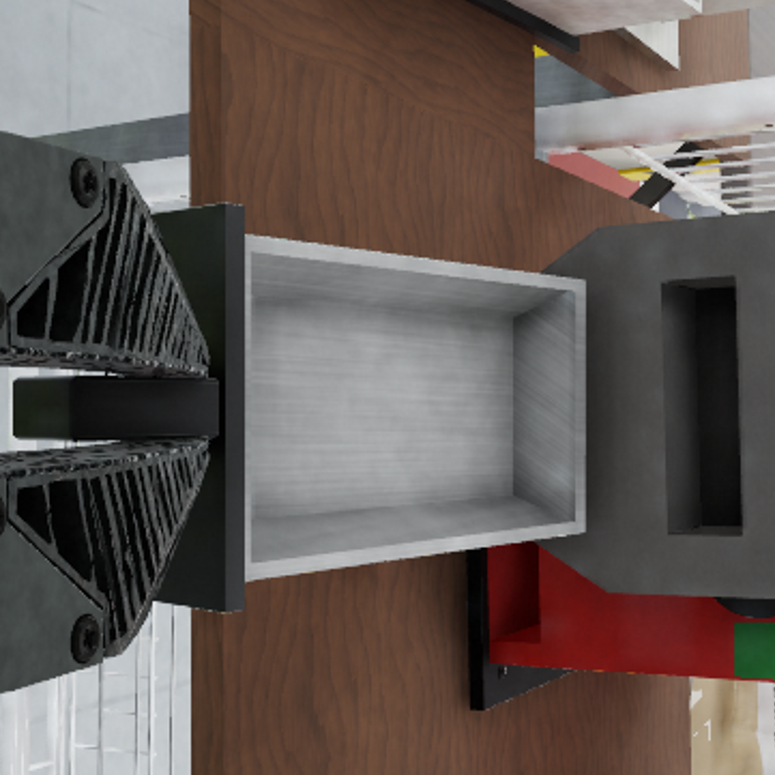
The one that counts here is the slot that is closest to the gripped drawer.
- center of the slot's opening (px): [701, 406]
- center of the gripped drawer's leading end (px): [557, 406]
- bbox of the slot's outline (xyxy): [660, 275, 742, 536]
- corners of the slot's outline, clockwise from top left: [660, 281], [735, 275], [742, 536], [667, 535]
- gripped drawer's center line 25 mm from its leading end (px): [487, 406]
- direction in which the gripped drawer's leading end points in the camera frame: [0.57, 0.00, 0.82]
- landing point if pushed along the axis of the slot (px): [583, 406]
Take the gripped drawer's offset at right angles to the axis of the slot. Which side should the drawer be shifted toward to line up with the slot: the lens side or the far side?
the lens side
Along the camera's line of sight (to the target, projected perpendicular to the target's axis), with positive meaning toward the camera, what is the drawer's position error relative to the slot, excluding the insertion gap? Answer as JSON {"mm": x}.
{"mm": -32}
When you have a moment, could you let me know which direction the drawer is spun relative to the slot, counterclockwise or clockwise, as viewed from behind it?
Clockwise
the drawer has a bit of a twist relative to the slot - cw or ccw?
cw
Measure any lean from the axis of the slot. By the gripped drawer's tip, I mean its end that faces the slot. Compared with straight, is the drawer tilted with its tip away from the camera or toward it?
It's tilted with its tip toward the camera.
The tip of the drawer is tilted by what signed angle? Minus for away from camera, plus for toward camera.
+12°
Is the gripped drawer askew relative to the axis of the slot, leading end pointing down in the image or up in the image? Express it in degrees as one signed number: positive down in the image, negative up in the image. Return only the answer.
0
